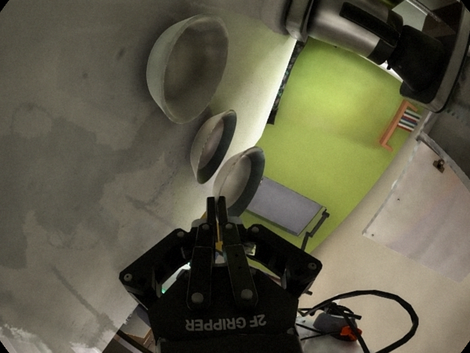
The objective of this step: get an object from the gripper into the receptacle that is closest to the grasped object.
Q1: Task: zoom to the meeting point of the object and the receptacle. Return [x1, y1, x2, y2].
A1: [110, 60, 300, 250]
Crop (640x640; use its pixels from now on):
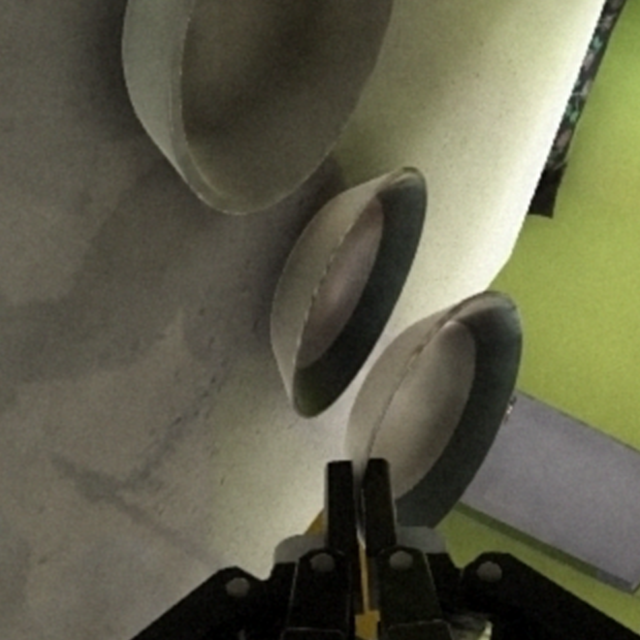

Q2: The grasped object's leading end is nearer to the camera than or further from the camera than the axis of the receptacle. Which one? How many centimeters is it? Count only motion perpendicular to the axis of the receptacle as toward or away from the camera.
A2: Hard to tell from this view: somewhere between 1.0 cm nearer and 0.0 cm. I'd look again from closer, or from another side.

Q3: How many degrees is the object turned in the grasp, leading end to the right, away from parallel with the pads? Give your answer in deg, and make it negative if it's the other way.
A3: -49

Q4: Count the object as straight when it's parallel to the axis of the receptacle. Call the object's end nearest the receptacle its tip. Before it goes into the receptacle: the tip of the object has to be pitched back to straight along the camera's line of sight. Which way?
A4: Toward the lens

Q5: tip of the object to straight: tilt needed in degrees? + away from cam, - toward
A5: -17°

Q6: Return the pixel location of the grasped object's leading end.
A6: [398, 403]

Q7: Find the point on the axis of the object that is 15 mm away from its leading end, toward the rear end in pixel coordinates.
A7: [437, 422]

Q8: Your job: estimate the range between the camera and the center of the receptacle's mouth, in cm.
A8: 22.0 cm

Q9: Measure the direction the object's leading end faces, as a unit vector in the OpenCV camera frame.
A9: [-0.81, -0.39, 0.43]

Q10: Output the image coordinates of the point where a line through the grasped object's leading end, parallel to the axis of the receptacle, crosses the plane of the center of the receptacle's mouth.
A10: [328, 368]
